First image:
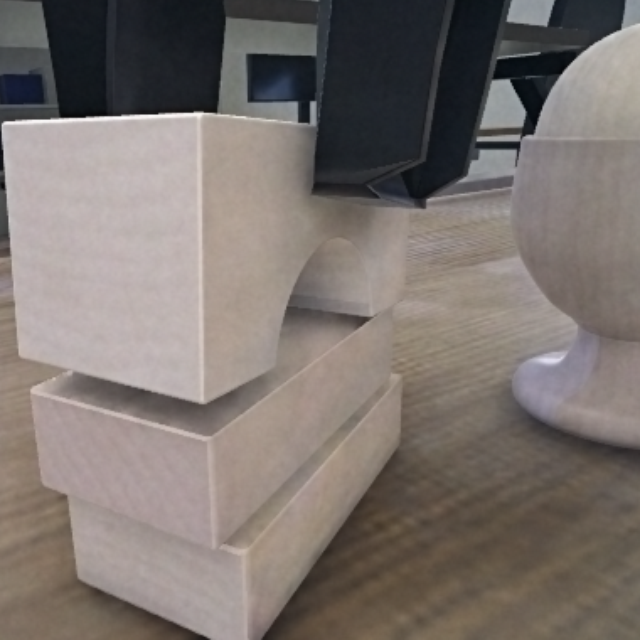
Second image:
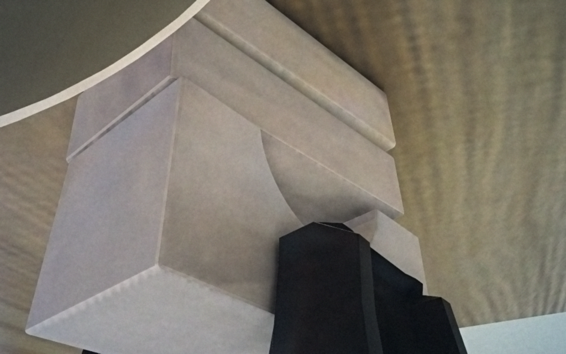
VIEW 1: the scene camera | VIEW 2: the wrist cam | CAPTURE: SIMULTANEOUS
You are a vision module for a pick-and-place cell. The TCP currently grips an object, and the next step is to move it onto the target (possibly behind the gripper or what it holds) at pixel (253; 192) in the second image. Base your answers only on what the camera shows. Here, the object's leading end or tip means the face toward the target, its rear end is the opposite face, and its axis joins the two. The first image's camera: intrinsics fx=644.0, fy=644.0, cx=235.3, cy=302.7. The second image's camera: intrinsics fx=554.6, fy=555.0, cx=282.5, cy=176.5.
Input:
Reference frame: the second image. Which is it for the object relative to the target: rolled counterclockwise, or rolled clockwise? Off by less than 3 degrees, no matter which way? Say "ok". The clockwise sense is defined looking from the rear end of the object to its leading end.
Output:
ok
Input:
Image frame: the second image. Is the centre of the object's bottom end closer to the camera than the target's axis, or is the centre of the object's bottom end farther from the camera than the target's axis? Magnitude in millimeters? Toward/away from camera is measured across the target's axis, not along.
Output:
0 mm
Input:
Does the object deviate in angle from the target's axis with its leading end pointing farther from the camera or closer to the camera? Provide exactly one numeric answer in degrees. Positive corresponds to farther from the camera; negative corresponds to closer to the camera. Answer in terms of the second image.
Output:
3
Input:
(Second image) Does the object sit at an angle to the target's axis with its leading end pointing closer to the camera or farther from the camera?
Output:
farther
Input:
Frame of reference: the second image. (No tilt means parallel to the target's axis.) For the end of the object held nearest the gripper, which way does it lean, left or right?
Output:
left
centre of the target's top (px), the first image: (241, 337)
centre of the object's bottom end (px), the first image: (245, 325)
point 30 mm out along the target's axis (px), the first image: (235, 140)
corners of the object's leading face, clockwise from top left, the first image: (17, 359), (265, 284), (404, 301), (204, 407)
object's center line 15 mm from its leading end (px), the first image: (245, 227)
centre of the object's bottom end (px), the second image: (262, 202)
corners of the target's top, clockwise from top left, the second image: (61, 163), (171, 73), (407, 215), (300, 261)
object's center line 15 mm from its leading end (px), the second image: (261, 277)
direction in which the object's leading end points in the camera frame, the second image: [-0.01, -0.81, 0.58]
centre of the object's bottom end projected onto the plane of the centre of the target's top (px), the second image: (261, 191)
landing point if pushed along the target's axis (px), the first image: (245, 340)
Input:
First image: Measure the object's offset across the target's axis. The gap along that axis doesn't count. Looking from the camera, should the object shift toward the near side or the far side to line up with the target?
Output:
Far side
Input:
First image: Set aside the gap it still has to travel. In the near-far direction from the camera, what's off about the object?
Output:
It's too near the camera.
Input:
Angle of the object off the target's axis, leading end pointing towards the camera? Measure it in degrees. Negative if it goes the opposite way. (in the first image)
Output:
3
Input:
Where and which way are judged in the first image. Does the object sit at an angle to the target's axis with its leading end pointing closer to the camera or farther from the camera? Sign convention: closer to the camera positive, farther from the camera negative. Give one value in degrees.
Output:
3
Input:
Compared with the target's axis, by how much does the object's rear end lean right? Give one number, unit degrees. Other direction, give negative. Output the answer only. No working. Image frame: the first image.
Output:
2
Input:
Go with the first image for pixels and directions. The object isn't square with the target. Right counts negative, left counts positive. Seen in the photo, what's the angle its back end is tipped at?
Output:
-2°
